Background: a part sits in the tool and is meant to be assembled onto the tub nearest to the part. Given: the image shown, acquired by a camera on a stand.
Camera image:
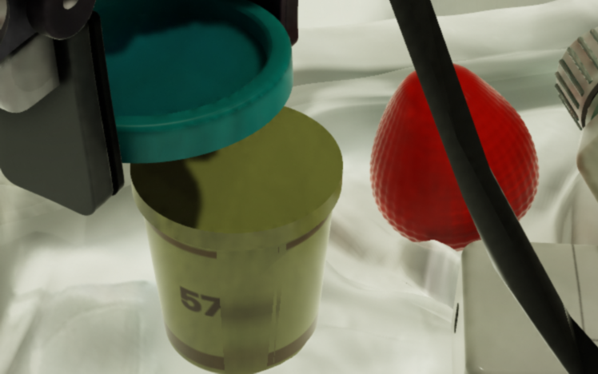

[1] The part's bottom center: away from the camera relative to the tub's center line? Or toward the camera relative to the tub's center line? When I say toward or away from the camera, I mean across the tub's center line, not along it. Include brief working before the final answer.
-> Bottom at (160, 83), tub at (238, 160)
Gap along the axis ≈ 30.9 mm
Pushed straight on, it lands at (169, 205)
Its miss has a component of 40.6 px toward the camera
Scale that way ≈ 3.02 px/mm
Offset = 40.6 / 3.02 = 13.4 mm
So: Toward
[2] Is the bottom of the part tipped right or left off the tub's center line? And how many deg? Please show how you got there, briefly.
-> Bottom at (160, 83)
10 mm back along its center line: (153, 38)
If it were straight, that would be at (157, 39)
The difference has a component of 3.2 px left
At about 5.54 px/mm, that's 3.2 / 5.54 = 0.6 mm
Its top leans asin(0.6 / 10) = 3° that way, so its bottom points right
So: Right, 3 degrees
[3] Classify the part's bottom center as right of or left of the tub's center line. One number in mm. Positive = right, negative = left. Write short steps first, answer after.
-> Bottom at (160, 83), tub at (238, 160)
Gap along the axis ≈ 30.9 mm
Pushed straight on, it lands at (169, 205)
Its miss has a component of 70.7 px left
Scale that way ≈ 4.76 px/mm
Offset = 70.7 / 4.76 = 14.9 mm
So: -14.9
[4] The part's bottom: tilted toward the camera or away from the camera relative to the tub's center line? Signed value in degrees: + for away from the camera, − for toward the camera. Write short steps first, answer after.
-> If it were straight, the part would be seen about 55° from end-on
It's seen about 57° from end-on
Its top leans 57 - 55 = 2° away from the camera, so its bottom points toward the camera
So: -2
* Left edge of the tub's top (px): (129, 166)
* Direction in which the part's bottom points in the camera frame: [-0.01, 0.82, 0.58]
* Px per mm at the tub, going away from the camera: 2.9
